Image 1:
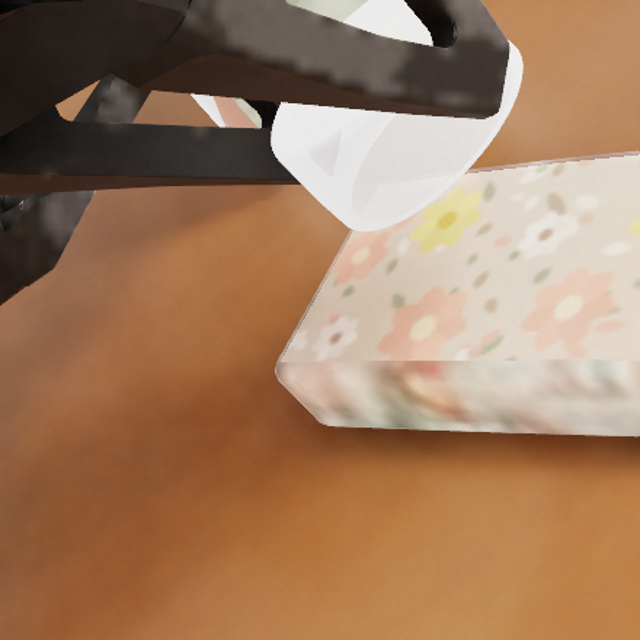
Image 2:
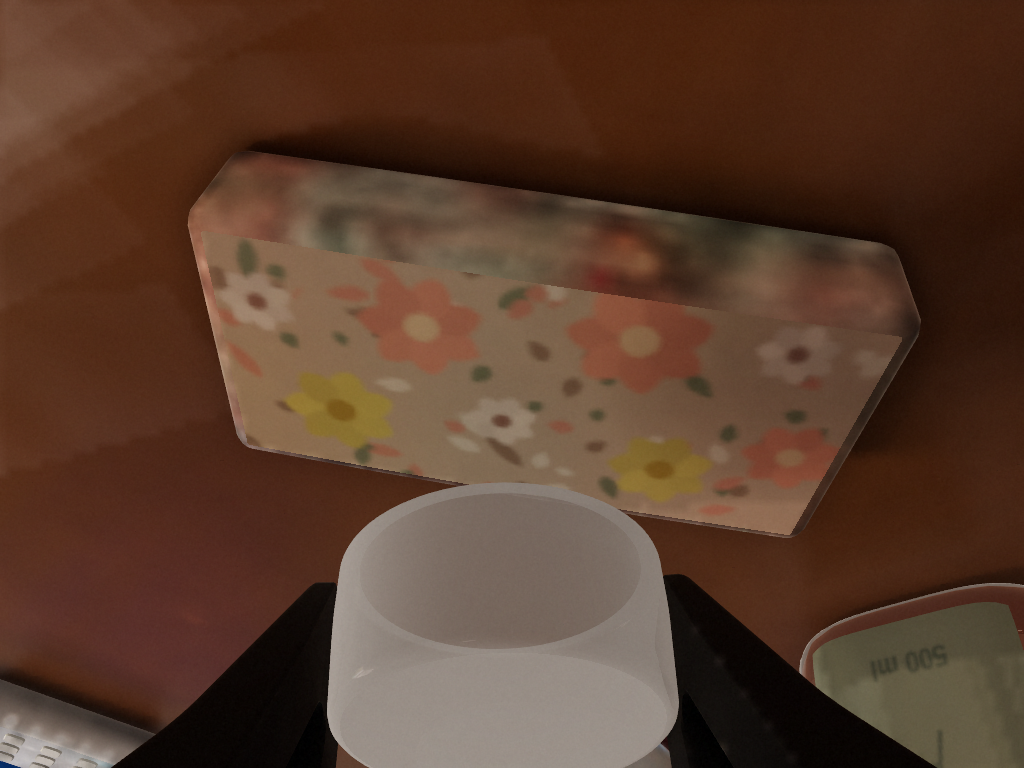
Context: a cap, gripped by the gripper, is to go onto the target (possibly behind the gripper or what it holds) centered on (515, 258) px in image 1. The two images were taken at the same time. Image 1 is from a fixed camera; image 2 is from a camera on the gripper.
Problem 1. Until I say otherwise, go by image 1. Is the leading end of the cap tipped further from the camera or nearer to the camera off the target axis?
nearer

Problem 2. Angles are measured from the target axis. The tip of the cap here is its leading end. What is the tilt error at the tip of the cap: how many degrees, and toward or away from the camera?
6° toward the camera

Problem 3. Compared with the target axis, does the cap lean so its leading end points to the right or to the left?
right

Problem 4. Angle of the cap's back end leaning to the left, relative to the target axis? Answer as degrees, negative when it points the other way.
7

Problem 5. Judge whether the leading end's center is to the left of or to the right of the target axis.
right

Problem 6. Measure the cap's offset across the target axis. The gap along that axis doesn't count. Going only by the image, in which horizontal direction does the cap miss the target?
Rightward

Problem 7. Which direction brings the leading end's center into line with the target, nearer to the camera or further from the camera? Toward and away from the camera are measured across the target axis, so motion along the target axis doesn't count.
nearer

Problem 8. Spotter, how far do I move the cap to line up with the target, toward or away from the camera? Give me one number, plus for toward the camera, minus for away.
+1.4 mm
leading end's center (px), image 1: [429, 137]
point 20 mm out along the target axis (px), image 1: [458, 190]
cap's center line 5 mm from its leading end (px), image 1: [411, 120]
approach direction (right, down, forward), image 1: [0.64, 0.59, 0.49]
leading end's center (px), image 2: [500, 580]
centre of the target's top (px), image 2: [530, 403]
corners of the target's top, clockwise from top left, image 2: [188, 223], [920, 328], [797, 543], [245, 457]
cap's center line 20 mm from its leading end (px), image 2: [504, 724]
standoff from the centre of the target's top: 32.0 mm
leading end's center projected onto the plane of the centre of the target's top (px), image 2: [528, 413]
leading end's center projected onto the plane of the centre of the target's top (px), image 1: [521, 248]

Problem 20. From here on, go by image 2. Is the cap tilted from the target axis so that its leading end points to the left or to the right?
left

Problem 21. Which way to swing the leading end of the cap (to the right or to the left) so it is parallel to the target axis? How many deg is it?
right, 9 deg
